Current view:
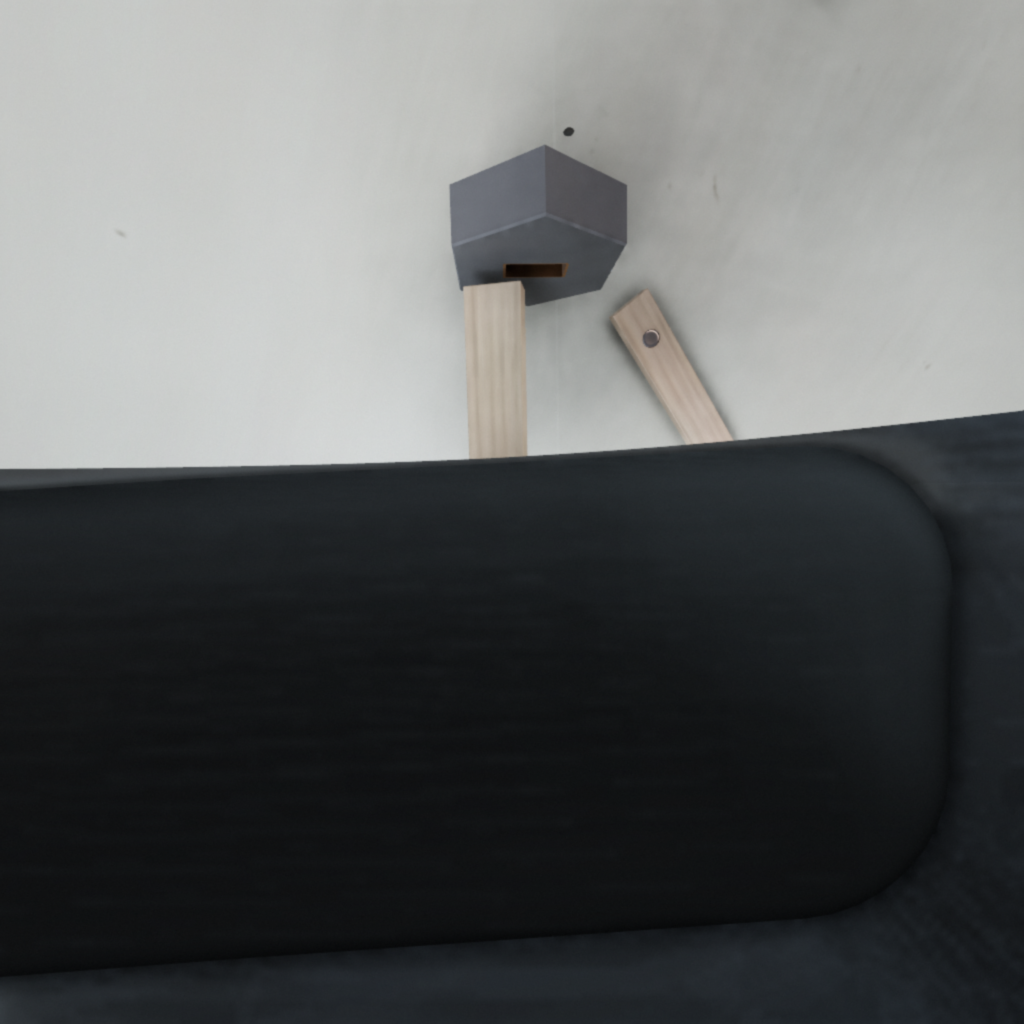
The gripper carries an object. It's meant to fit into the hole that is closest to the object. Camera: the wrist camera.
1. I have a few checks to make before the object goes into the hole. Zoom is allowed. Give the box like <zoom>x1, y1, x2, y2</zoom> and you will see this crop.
<zoom>320, 240, 610, 530</zoom>
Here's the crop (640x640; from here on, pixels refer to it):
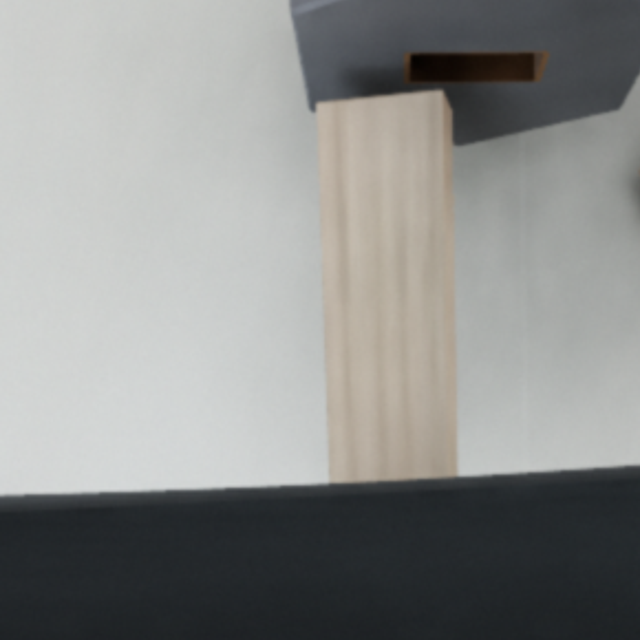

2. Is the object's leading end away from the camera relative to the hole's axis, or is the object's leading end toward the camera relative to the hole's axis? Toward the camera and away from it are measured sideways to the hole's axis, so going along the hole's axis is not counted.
Toward
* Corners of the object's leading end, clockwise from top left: [315, 101], [442, 87], [452, 108], [331, 120]

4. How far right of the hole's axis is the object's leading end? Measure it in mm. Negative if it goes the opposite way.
-12.3

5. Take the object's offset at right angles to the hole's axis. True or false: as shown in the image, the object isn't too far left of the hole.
False
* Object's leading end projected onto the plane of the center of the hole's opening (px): [383, 55]
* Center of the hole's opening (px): [474, 67]
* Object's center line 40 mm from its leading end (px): [393, 409]
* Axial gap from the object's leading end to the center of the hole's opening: 6.3 mm
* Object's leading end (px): [384, 104]

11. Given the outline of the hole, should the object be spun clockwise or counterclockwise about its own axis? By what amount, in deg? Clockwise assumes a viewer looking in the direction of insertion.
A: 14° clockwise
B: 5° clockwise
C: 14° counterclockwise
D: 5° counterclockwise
A

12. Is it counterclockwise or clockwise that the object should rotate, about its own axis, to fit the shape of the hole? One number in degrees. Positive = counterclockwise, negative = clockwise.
-14
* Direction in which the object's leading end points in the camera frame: [-0.02, -0.99, -0.14]
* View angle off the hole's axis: 65°
